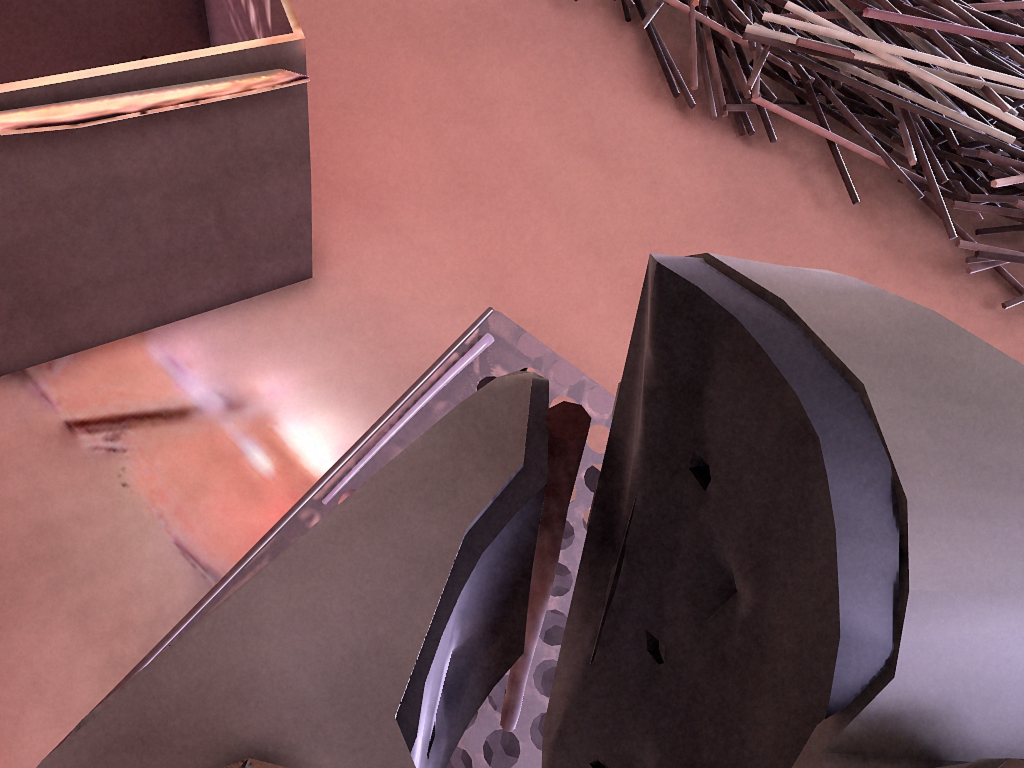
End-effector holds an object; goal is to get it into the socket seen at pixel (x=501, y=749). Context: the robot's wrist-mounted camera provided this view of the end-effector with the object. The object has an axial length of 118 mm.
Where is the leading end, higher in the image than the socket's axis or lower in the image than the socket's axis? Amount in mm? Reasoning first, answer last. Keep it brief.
Leading end at (508, 723), socket at (501, 749)
Gap along the axis ≈ 11.4 mm
Pushed straight in, it lands at (499, 726)
Its miss has a component of 23.1 px up in the image
Scale that way ≈ 5.15 px/mm
Offset = 23.1 / 5.15 = 4.5 mm
=> 4.5 mm higher
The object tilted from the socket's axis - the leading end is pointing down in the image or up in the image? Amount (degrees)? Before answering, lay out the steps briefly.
Leading end at (508, 723)
50 mm back along its center line: (521, 656)
If it were straight, that would be at (564, 701)
The difference has a component of 44.4 px up in the image
At about 7.21 px/mm, that's 44.4 / 7.21 = 6.2 mm
Its back end leans asin(6.2 / 50) = 7° that way, so its leading end points down in the image
=> 7° down
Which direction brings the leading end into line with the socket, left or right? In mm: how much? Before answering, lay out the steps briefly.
Leading end at (508, 723), socket at (501, 749)
Gap along the axis ≈ 11.4 mm
Pushed straight in, it lands at (499, 726)
Its miss has a component of 2.4 px left
Scale that way ≈ 4.65 px/mm
Offset = 2.4 / 4.65 = 0.5 mm
=> 0.5 mm right
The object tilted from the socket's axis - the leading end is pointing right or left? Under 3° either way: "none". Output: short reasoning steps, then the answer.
Leading end at (508, 723)
50 mm back along its center line: (521, 656)
If it were straight, that would be at (564, 701)
The difference has a component of 40.8 px left
At about 6.67 px/mm, that's 40.8 / 6.67 = 6.1 mm
Its back end leans asin(6.1 / 50) = 7° that way, so its leading end points right
=> right
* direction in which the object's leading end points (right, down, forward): [-0.04, 0.55, 0.83]
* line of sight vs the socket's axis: 9°
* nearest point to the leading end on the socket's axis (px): (510, 747)
